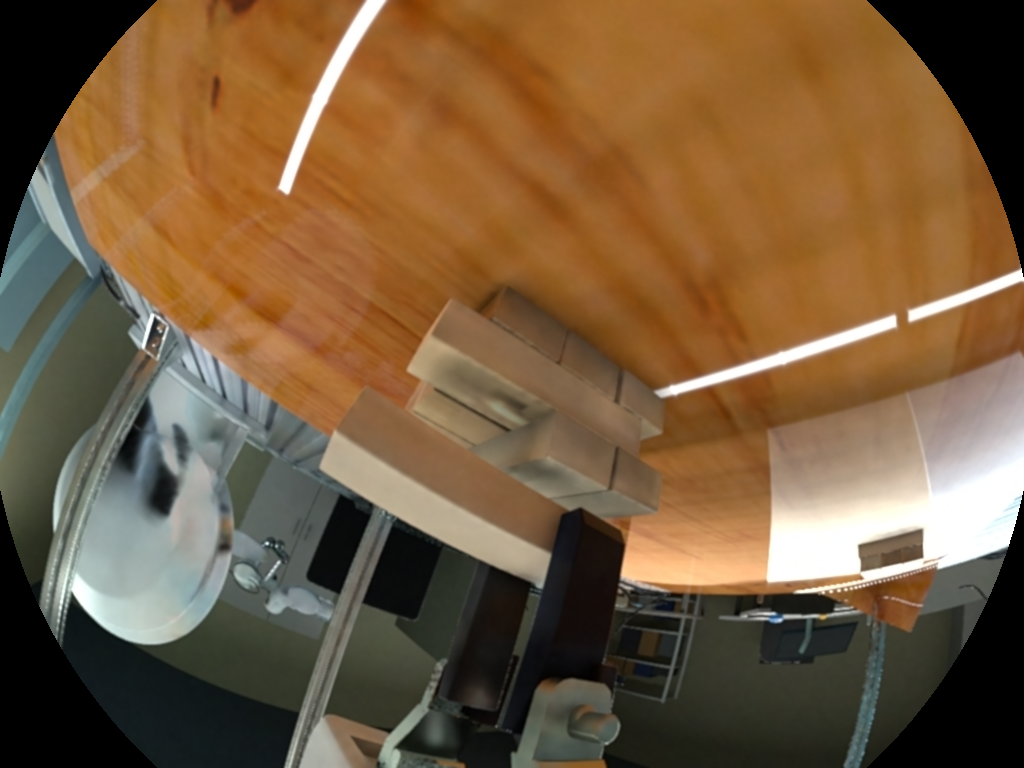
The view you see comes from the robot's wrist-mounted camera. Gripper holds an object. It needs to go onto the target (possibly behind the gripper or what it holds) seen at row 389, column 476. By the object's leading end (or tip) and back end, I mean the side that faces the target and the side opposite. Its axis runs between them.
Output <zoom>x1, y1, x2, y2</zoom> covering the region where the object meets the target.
<zoom>260, 180, 710, 630</zoom>
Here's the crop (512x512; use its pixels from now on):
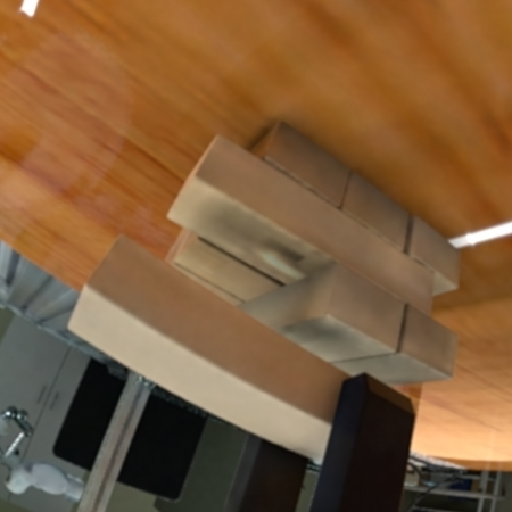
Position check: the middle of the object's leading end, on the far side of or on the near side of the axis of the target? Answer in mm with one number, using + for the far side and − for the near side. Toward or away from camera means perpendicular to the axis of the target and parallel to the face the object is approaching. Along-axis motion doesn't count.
4.2
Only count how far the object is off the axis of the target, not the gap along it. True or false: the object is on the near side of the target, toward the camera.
False
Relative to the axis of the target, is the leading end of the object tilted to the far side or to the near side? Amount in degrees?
15° to the far side
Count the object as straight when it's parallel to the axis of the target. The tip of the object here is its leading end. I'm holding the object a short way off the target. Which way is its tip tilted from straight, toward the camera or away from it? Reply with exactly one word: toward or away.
away
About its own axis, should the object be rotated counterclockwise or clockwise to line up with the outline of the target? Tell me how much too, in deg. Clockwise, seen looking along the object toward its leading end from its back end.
1° counterclockwise
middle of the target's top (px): (246, 238)
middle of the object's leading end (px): (245, 346)
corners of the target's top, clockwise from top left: (192, 175), (337, 261), (286, 285), (164, 217)
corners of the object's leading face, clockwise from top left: (122, 230), (392, 396), (331, 417), (96, 281)
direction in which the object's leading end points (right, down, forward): [0.22, -0.65, 0.73]
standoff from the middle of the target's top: 24.9 mm
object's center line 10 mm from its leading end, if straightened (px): (231, 385)
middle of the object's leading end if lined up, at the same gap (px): (210, 328)
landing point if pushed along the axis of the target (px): (276, 258)
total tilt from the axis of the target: 15°
